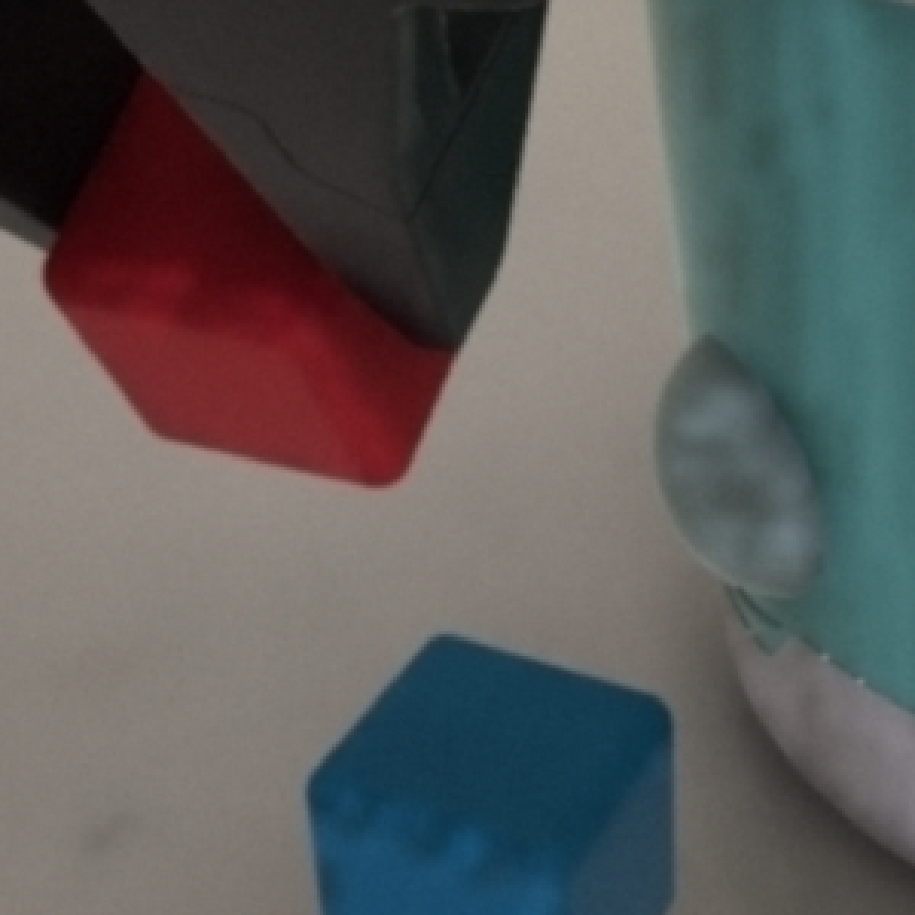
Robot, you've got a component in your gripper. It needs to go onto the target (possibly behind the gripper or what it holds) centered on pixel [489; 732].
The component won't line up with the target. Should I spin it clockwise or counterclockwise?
Spin it 3.2° clockwise.
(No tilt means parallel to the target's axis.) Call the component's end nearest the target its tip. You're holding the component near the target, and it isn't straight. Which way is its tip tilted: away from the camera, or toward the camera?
away
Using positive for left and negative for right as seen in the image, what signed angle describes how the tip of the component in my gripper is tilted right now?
-13.8°
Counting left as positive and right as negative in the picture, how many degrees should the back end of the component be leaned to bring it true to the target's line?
-13.8°
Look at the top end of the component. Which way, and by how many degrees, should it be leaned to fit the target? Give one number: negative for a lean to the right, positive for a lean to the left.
-13.8°
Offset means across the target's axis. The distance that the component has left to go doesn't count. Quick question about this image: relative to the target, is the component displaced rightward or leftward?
It's displaced leftward.
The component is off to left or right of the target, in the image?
Left
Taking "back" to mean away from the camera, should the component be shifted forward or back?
forward
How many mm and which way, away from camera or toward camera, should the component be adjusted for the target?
8.3 mm toward the camera.
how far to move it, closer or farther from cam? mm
closer, 8.3 mm
